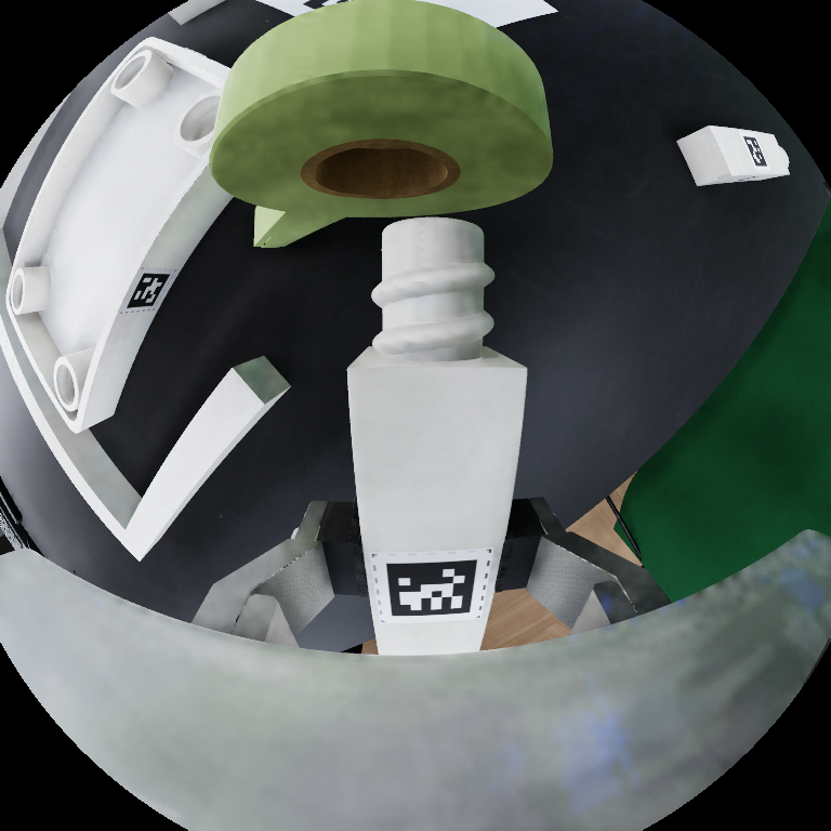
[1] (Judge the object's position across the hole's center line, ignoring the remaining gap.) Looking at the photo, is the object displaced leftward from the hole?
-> No
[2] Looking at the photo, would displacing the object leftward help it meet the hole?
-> Yes
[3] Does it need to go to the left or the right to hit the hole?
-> left
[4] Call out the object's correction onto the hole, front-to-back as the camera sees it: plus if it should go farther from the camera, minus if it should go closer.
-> +4.8 mm
